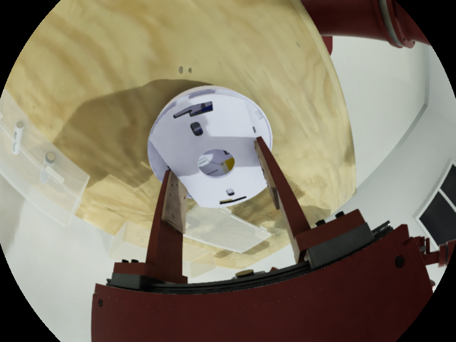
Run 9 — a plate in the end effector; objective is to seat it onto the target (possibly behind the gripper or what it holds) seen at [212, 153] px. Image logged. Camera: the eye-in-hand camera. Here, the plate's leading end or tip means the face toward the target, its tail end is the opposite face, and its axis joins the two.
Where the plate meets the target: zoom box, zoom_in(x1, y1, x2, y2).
zoom_in(80, 10, 290, 220)
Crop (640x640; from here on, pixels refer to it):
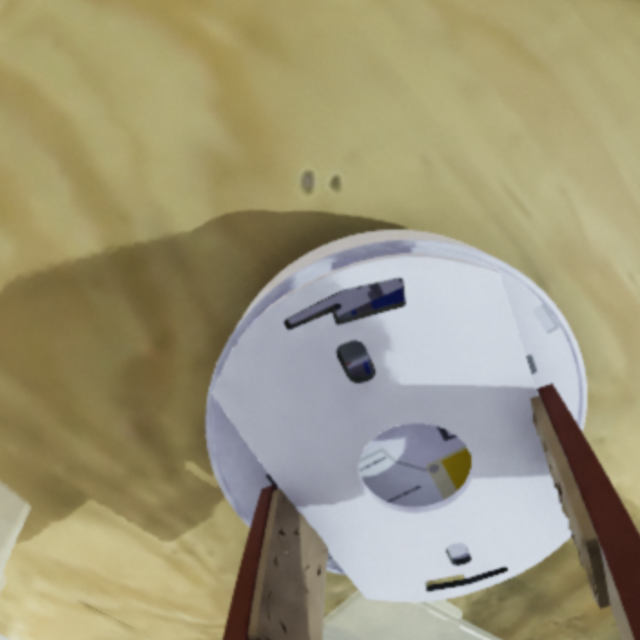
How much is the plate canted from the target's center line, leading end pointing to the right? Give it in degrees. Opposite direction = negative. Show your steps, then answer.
Leading end at (414, 466)
10 mm back along its center line: (415, 496)
If it were straight, that would be at (422, 493)
The difference has a component of 7.5 px to the left
At about 4.8 px/mm, that's 7.5 / 4.8 = 1.6 mm
Its tail end leans asin(1.6 / 10) = 9° that way, so its leading end points to the right
Answer: 9
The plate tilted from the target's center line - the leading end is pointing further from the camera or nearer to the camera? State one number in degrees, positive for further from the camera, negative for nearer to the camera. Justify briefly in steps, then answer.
Leading end at (414, 466)
10 mm back along its center line: (415, 496)
If it were straight, that would be at (422, 493)
The difference has a component of 1.2 px further from the camera
At about 3.72 px/mm, that's 1.2 / 3.72 = 0.3 mm
Its tail end leans asin(0.3 / 10) = 2° that way, so its leading end points nearer to the camera
Answer: -2
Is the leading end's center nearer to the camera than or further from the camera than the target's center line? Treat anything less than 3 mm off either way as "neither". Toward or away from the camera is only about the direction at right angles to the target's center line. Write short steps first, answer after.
Leading end at (414, 466), target at (404, 437)
Gap along the axis ≈ 13.9 mm
Pushed straight on, it lands at (404, 435)
Its miss has a component of 2.6 px nearer to the camera
Scale that way ≈ 3.42 px/mm
Offset = 2.6 / 3.42 = 0.8 mm
Answer: neither
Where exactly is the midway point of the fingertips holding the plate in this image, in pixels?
(417, 477)
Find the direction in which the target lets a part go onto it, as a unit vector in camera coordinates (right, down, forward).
[-0.23, -0.60, 0.77]
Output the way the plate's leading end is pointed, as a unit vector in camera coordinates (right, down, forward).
[-0.08, -0.66, 0.75]
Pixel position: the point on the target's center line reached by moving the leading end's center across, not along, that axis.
(413, 469)
